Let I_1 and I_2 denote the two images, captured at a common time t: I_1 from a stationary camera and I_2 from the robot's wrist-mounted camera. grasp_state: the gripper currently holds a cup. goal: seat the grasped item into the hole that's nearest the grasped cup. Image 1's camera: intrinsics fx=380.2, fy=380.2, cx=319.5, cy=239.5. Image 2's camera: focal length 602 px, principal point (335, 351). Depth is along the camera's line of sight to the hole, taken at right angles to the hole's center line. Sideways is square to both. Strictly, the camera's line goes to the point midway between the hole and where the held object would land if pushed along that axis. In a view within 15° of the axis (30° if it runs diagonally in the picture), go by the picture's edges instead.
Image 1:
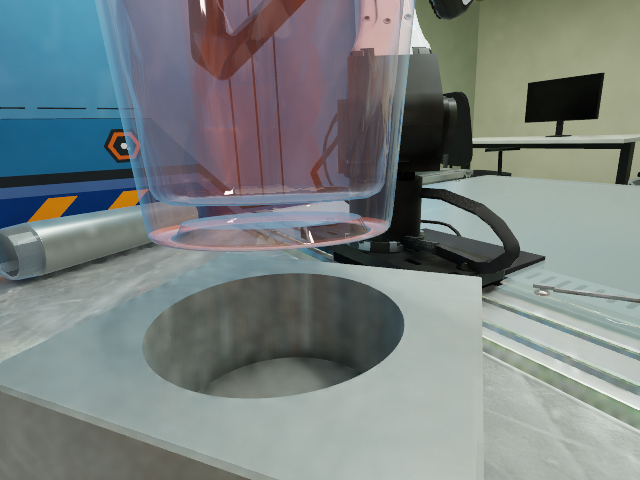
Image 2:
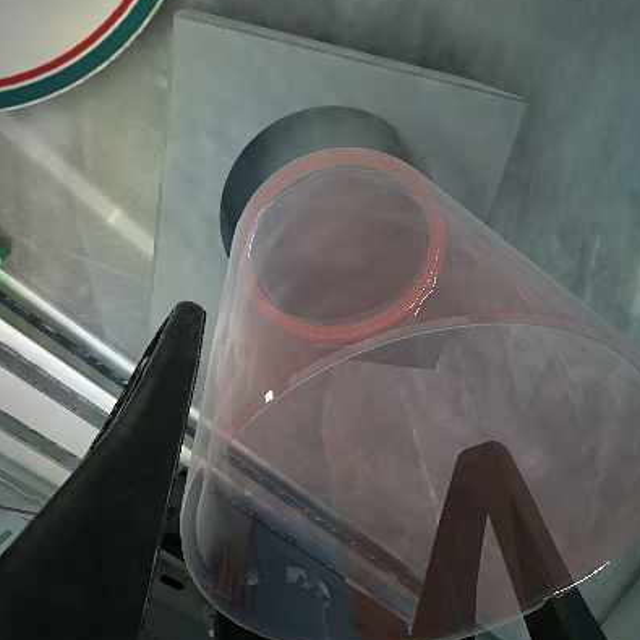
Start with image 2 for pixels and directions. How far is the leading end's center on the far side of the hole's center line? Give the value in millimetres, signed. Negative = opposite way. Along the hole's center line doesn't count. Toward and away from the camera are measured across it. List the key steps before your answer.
Image 2: leading end at (341, 253), hole at (330, 222)
Image 1: leading end at (274, 231), hole at (277, 316)
Let g be the gap along the axis, d the offset away from image 2's camera, and s the offset to the right in image 2
s ≈ -0.7 mm
In image 2 it looks 9.0 mm out along the axis: 0.34 g + 0.94 d = 9.0
In image 1 it looks 22.0 mm out along the axis: 0.9 g + 0.44 d - 0.04 s = 22.0
Solving: g = 24.0 mm, d = 0.9 mm
Answer: 0.9
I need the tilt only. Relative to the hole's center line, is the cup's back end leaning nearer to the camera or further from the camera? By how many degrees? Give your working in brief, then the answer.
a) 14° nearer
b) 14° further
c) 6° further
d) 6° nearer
If it were straight, the cup would be seen about 23° from end-on
It's seen about 29° from end-on
Its back end leans 29 - 23 = 6° further from the camera, so its leading end points nearer to the camera
Answer: c
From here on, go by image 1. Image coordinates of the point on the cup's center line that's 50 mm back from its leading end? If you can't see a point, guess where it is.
(263, 30)
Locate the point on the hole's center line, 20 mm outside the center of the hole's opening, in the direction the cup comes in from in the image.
(272, 247)
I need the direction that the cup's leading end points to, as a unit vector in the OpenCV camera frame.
[0.03, 0.99, 0.15]
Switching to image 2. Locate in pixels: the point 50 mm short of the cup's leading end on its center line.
(379, 359)
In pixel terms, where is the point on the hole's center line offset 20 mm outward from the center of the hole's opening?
(340, 244)
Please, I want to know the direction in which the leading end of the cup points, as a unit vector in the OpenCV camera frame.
[-0.16, -0.59, 0.79]
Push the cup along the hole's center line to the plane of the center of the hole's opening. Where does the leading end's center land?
(329, 225)
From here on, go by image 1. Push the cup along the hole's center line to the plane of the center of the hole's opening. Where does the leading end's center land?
(279, 314)
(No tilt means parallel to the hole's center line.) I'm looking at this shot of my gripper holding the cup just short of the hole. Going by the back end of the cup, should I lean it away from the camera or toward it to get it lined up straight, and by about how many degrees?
Toward the camera, 6°
